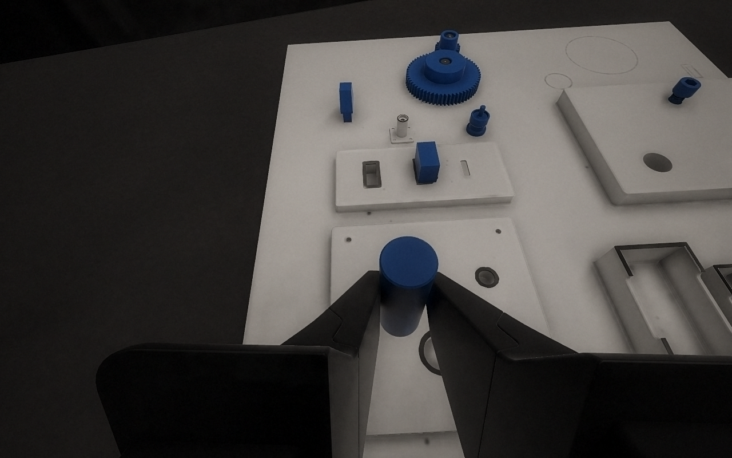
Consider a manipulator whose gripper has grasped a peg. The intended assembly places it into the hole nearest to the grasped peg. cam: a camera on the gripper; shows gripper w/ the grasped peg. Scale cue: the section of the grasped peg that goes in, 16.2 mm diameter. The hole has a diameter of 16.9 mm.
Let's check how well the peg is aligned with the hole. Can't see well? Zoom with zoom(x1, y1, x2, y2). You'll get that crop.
zoom(330, 230, 500, 400)
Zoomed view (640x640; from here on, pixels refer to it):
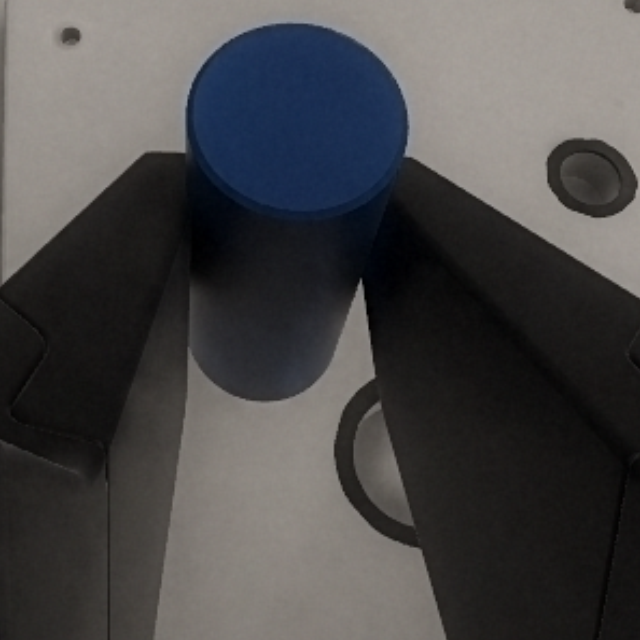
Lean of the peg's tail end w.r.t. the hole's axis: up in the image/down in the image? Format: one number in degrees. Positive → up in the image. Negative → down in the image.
1
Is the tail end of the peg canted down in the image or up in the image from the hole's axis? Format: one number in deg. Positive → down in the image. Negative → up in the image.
-1
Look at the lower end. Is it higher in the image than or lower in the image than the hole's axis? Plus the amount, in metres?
Higher, 0.006 m
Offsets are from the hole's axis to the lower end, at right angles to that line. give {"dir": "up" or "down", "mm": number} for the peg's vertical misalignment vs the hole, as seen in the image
{"dir": "up", "mm": 6}
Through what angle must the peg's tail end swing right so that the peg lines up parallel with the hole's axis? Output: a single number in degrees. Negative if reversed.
0
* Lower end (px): (261, 326)
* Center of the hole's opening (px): (418, 457)
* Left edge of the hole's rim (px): (352, 458)
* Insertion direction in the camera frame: [0.04, 0.53, 0.85]
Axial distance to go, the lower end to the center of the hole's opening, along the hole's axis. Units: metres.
Unclear when looking along the axis: probably 0.026 to 0.045 m. A look from the side would help.
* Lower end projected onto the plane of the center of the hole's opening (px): (247, 413)
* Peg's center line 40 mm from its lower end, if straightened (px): (285, 176)
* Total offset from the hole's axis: 0.023 m
